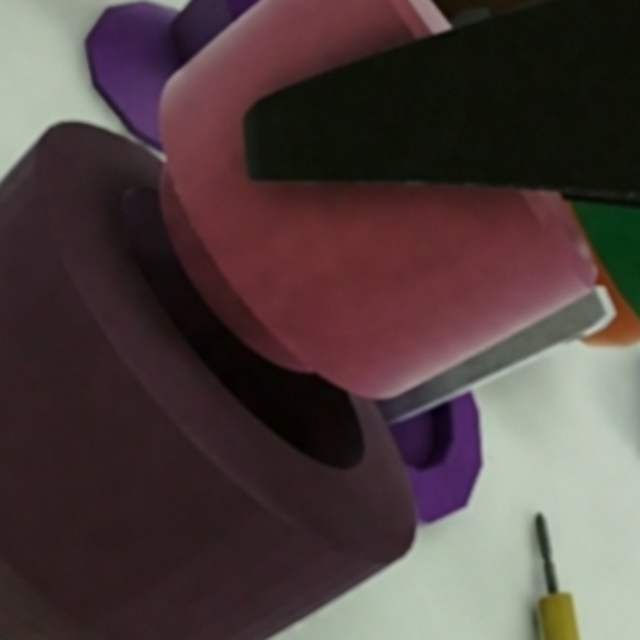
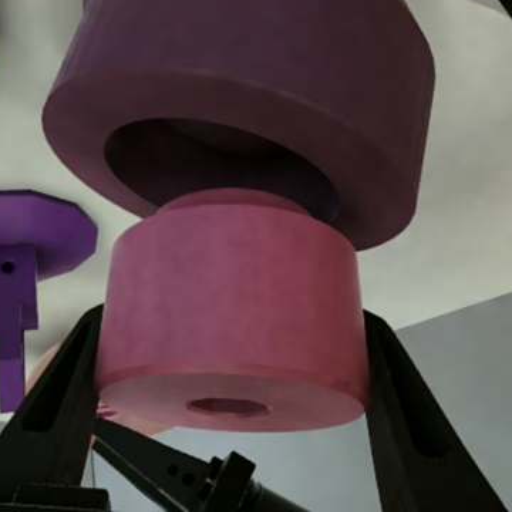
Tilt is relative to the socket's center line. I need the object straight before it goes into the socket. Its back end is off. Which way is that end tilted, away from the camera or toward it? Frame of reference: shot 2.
Toward the camera.
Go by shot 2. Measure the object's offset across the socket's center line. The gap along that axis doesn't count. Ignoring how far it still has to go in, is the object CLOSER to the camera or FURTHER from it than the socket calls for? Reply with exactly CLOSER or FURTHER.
FURTHER
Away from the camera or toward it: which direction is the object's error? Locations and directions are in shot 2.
Away from the camera.
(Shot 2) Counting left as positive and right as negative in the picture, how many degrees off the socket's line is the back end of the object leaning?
-12°
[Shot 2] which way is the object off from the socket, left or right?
right
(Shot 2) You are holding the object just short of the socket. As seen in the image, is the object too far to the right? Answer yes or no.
Yes
